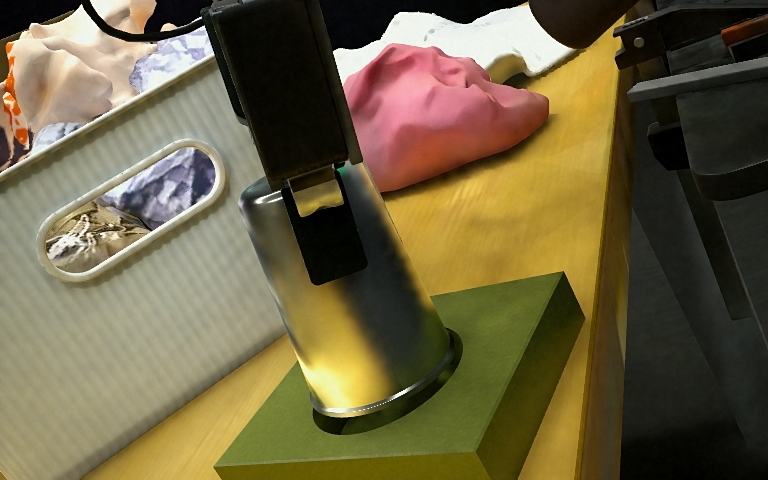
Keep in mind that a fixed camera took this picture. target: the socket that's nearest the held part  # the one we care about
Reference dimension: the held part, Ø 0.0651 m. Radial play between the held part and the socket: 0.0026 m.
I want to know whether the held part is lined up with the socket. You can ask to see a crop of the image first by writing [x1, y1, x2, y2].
[260, 240, 500, 480]
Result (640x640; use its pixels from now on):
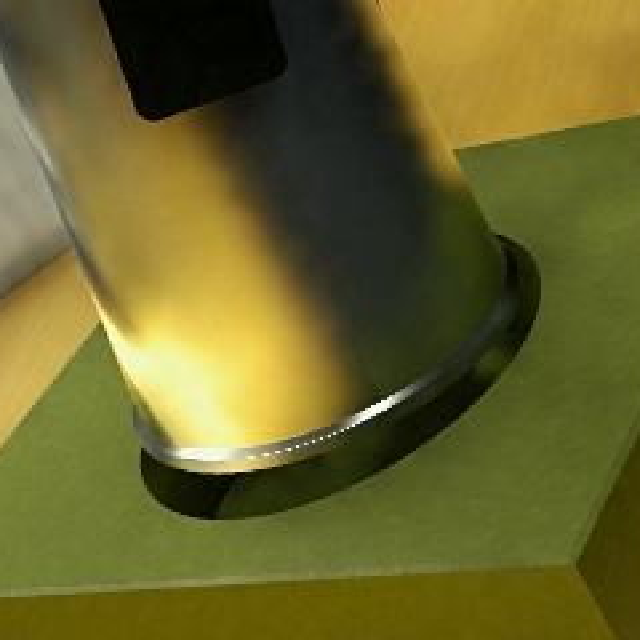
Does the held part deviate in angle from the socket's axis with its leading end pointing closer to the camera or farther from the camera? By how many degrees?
Closer, 1.4°
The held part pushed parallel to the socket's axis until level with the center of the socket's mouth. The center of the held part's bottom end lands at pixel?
(337, 364)
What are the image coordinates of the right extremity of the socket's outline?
(529, 252)
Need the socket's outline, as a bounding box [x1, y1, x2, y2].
[141, 229, 540, 520]
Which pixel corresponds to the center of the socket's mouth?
(337, 365)
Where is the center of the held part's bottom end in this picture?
(327, 346)
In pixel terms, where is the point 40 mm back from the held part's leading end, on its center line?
(229, 126)
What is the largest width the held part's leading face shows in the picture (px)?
415 px
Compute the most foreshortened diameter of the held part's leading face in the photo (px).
179 px
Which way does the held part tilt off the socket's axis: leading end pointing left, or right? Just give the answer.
Left
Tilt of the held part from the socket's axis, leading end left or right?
Left
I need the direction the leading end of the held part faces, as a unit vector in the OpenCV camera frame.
[0.37, 0.88, 0.30]
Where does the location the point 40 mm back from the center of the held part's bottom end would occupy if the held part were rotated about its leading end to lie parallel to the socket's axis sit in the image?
(209, 139)
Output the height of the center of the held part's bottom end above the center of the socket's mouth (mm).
4 mm
